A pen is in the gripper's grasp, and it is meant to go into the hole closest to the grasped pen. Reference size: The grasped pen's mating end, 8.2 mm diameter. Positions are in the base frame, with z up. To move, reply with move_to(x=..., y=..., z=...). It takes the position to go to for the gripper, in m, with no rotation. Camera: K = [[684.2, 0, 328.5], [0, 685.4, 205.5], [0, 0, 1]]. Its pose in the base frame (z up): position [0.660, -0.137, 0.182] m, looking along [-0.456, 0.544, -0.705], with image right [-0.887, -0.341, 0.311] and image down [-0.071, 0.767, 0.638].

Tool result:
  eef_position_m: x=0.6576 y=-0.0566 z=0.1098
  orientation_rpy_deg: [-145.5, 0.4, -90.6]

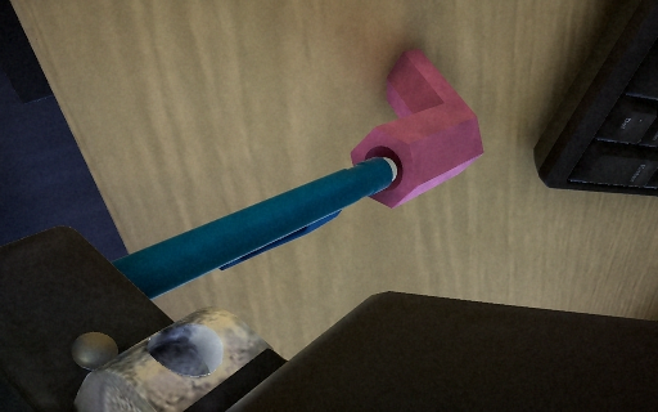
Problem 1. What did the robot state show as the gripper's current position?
x=0.6576 y=-0.0566 z=0.1098
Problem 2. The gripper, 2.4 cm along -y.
move_to(x=0.6576, y=-0.0806, z=0.1098)
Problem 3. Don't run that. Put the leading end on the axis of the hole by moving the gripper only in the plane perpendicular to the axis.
move_to(x=0.6586, y=-0.0548, z=0.1081)
